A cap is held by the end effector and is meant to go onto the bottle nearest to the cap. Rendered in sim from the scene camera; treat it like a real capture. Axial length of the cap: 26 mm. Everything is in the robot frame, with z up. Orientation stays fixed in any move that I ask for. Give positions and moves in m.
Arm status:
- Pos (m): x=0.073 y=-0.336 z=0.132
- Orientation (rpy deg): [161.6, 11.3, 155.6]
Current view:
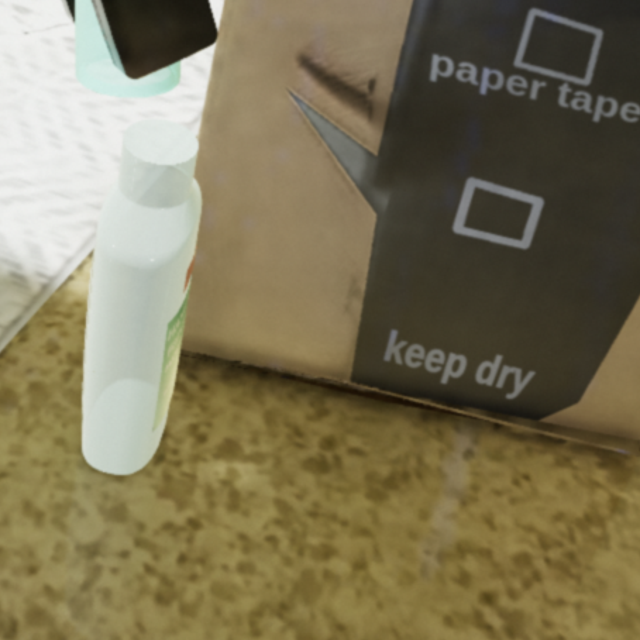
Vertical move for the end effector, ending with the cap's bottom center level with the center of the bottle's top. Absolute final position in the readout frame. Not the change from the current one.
x=0.073 y=-0.336 z=0.111

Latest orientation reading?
[161.6, 11.3, 155.6]
